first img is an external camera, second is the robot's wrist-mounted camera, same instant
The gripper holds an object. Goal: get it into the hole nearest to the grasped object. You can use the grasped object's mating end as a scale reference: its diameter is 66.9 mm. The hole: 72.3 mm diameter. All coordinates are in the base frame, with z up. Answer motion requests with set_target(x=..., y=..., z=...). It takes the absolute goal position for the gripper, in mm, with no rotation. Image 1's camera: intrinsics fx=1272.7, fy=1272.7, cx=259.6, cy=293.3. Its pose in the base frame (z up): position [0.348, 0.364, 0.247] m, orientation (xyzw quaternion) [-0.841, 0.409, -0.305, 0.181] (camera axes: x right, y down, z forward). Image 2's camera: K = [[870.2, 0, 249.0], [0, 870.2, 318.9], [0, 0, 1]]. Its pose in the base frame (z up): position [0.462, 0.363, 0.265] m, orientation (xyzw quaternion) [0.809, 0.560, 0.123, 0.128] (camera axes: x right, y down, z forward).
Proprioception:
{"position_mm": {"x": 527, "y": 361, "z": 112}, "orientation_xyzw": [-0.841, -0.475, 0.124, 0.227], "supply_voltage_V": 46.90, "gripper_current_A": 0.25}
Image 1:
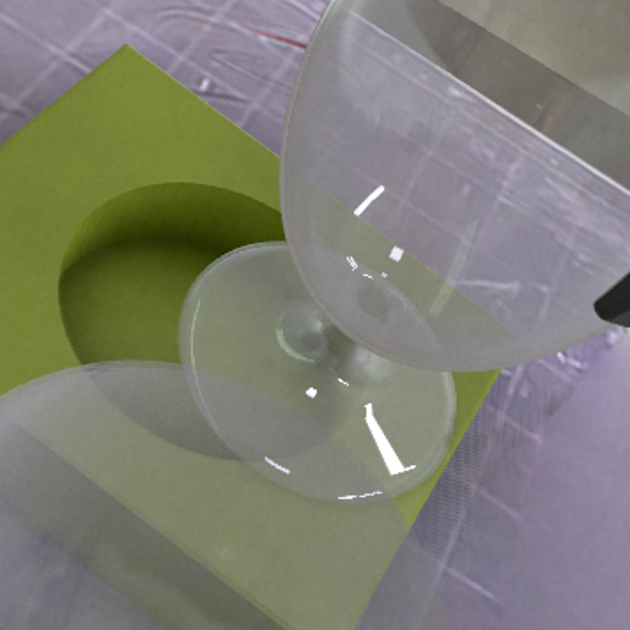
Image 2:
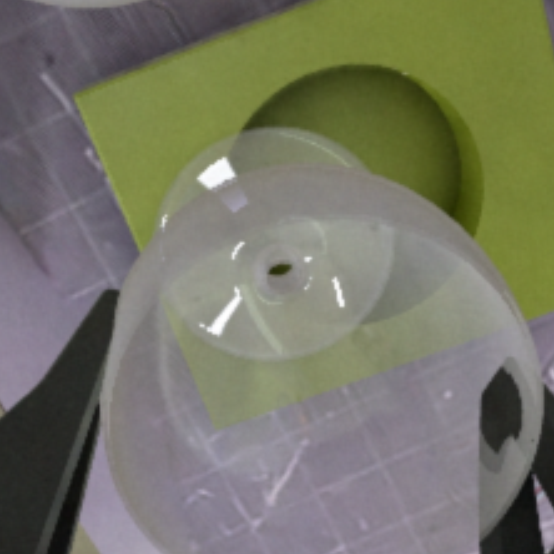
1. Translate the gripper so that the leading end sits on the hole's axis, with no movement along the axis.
set_target(x=522, y=386, z=112)

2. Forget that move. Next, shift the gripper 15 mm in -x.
set_target(x=512, y=361, z=112)

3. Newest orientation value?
[-0.841, -0.475, 0.124, 0.227]
